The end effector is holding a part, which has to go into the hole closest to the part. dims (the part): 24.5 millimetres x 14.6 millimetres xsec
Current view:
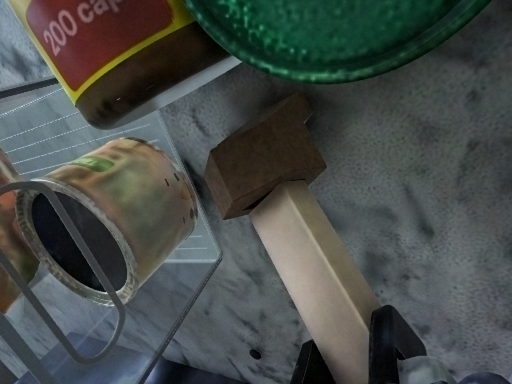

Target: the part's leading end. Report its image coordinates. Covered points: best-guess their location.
[275, 197]

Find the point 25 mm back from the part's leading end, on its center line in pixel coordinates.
[304, 249]

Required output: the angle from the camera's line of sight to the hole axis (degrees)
78.4

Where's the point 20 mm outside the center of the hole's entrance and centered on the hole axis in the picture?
[294, 236]

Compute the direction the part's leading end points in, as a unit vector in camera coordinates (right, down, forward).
[-0.45, -0.82, 0.36]

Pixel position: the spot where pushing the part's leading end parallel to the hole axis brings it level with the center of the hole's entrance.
[273, 193]

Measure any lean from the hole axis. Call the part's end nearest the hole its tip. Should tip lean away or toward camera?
toward

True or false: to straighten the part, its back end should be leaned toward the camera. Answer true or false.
false

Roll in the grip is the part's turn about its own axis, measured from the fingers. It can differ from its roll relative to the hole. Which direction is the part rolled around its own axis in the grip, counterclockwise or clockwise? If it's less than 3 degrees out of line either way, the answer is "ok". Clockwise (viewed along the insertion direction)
counterclockwise

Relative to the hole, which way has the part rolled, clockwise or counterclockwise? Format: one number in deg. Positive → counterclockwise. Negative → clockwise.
+2.9

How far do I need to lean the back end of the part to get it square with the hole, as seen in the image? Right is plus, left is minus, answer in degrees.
-3.6°
